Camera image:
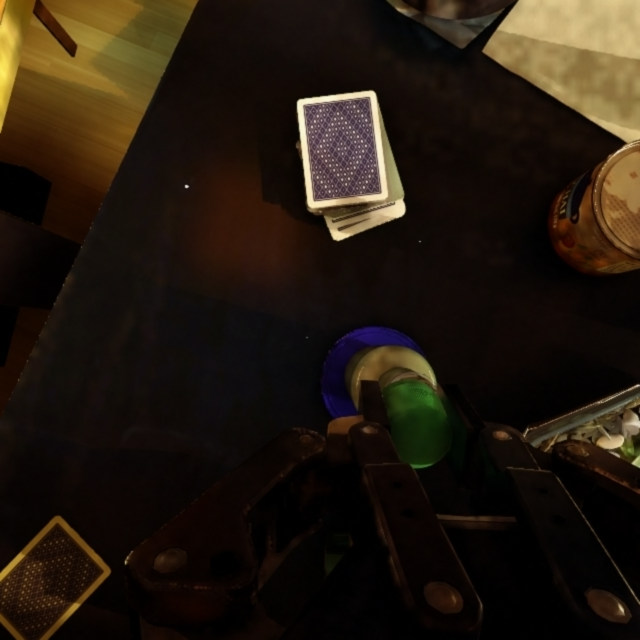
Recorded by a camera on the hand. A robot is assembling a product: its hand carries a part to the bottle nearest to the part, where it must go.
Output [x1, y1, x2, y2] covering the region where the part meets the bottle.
[340, 350, 480, 490]
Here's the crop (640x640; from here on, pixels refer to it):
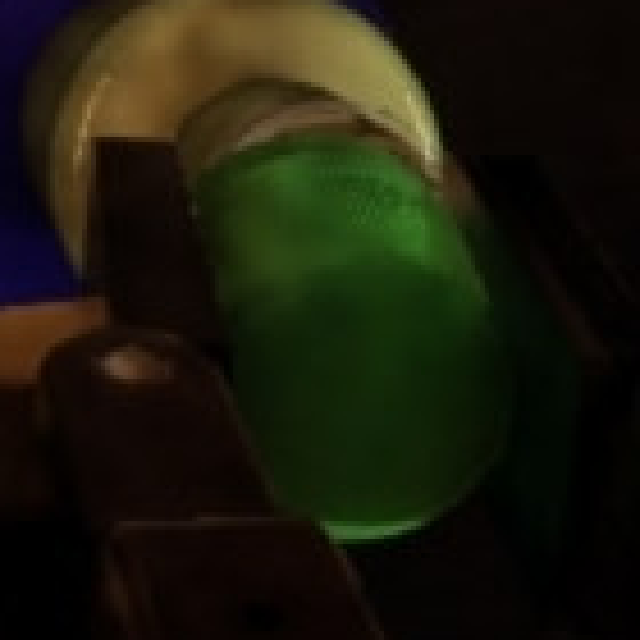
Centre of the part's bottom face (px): (304, 264)
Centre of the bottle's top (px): (367, 246)
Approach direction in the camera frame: [0.01, 0.06, 1.00]
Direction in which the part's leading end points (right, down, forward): [0.03, -0.31, 0.95]
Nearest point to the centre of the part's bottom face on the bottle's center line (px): (386, 258)
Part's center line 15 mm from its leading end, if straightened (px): (341, 293)
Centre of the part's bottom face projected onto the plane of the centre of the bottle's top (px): (288, 253)

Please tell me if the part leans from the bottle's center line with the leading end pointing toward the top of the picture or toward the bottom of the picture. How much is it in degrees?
22 degrees up

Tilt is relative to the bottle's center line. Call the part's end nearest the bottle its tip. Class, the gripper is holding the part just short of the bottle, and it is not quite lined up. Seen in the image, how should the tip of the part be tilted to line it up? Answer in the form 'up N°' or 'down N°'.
down 22°

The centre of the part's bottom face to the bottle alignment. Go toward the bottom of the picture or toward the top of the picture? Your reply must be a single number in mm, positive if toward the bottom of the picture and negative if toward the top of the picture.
-0.6

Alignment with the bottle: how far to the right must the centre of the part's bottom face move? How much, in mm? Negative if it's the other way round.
7.0

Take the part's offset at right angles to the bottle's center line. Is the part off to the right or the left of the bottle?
It's off to the left.
